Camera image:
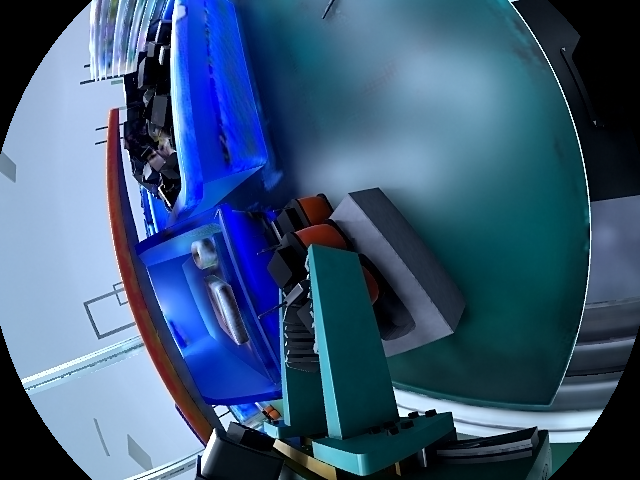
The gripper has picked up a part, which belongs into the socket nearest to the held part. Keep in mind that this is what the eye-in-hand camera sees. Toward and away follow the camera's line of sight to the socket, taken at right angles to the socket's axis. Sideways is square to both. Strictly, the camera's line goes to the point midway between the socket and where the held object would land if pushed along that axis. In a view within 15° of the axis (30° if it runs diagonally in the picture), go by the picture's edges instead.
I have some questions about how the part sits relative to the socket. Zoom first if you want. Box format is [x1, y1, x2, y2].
[180, 110, 440, 370]
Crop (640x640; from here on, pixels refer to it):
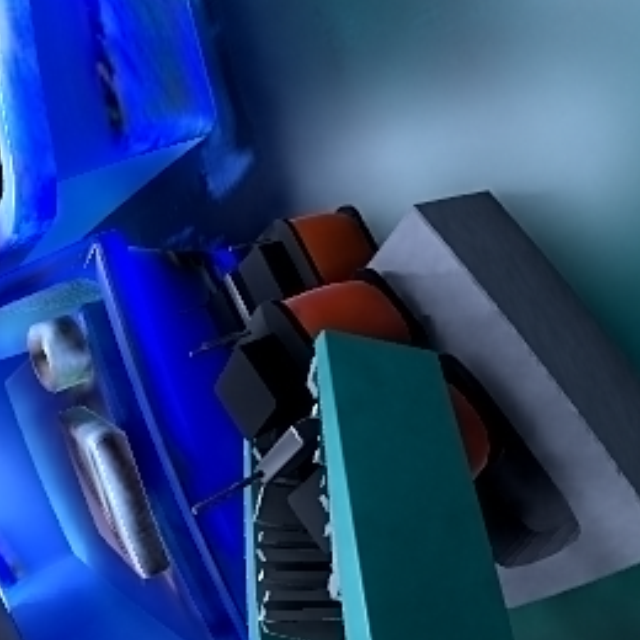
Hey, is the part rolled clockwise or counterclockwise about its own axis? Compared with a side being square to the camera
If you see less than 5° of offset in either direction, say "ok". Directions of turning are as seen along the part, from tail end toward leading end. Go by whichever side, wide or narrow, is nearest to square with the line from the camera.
Counterclockwise
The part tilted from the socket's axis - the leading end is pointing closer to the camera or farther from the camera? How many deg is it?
0°
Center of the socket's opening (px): [478, 468]
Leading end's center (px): [405, 383]
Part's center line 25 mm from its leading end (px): [329, 427]
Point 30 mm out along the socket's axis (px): [398, 534]
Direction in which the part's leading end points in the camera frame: [0.69, -0.28, 0.67]
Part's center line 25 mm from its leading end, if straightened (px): [328, 425]
